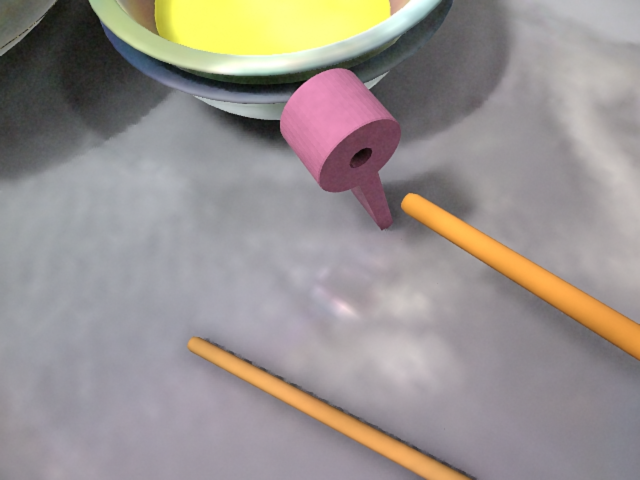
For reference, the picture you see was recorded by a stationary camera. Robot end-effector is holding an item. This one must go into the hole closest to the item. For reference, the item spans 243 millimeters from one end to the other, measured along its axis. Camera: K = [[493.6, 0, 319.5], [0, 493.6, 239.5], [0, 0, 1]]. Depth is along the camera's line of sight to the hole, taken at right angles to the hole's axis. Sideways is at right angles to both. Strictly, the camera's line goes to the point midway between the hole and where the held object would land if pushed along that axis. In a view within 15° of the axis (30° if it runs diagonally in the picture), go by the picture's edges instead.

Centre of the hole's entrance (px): (360,158)
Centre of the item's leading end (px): (406,200)
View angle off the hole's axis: 61 degrees
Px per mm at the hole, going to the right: 3.1
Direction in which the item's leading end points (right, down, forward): [-0.70, -0.52, 0.49]
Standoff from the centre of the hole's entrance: 24 mm
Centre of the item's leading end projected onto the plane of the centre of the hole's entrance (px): (361,146)
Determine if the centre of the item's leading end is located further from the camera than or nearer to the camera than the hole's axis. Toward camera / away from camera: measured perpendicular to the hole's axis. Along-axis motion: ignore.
Nearer
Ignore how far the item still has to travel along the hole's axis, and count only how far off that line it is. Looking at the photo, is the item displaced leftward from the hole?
No
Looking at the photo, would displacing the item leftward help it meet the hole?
Yes
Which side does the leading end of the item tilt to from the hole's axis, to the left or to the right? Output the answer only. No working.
Left
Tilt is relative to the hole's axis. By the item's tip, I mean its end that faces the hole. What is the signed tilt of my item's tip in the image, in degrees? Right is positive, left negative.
-17°
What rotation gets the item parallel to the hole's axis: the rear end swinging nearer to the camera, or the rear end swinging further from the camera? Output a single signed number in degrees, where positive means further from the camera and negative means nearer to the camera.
4
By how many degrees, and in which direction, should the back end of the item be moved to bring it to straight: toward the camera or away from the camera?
4°, away from the camera
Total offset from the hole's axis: 6 mm
